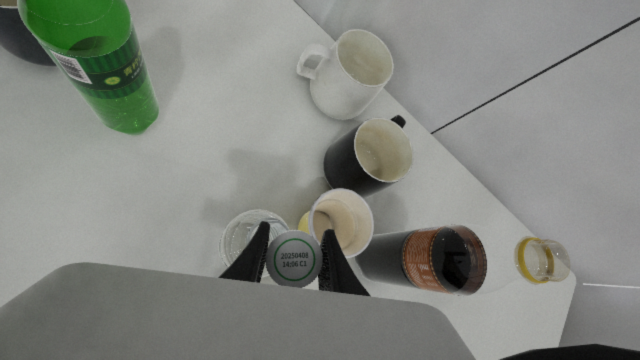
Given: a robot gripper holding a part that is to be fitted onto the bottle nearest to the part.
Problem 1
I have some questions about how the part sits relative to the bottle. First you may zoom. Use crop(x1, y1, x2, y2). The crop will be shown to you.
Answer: crop(230, 200, 360, 330)
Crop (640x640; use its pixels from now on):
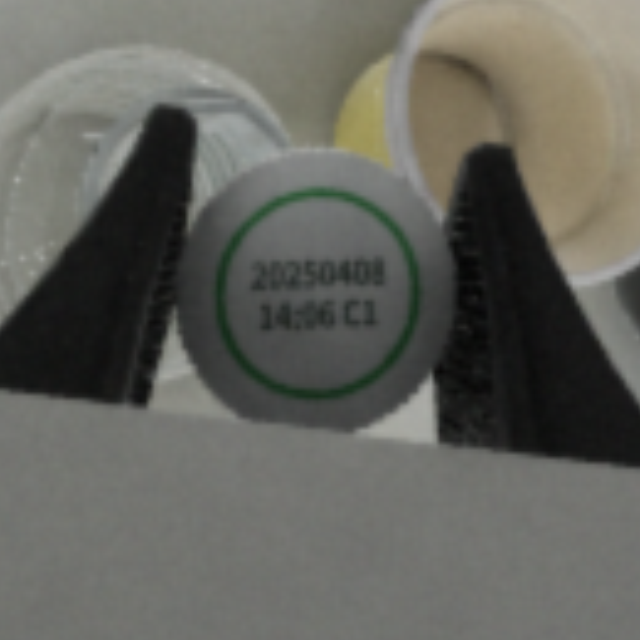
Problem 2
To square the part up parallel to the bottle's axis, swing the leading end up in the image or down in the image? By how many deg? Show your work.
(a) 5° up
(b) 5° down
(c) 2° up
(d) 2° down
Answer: Leading end at (312, 281)
10 mm back along its center line: (316, 289)
If it were straight, that would be at (336, 282)
The difference has a component of 7.4 px down in the image
At about 9.31 px/mm, that's 7.4 / 9.31 = 0.8 mm
Its rear end leans asin(0.8 / 10) = 5° that way, so its leading end points up in the image
=> b
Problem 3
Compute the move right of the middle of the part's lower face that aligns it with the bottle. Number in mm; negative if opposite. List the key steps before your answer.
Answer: Leading end at (312, 281), bottle at (214, 190)
Gap along the axis ≈ 29.5 mm
Pushed straight on, it lands at (254, 281)
Its miss has a component of 43.3 px right
Scale that way ≈ 7.25 px/mm
Offset = 43.3 / 7.25 = 6.0 mm
=> -6.0
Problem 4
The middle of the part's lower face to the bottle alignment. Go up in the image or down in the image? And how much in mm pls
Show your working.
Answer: Leading end at (312, 281), bottle at (214, 190)
Gap along the axis ≈ 29.5 mm
Pushed straight on, it lands at (254, 281)
Its miss has a component of 90.0 px down in the image
Scale that way ≈ 7.54 px/mm
Offset = 90.0 / 7.54 = 11.9 mm
=> 11.9 mm up
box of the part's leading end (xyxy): [177, 147, 443, 420]
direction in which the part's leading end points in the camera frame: [-0.13, 0.17, 0.98]
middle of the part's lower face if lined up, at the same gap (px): (265, 177)
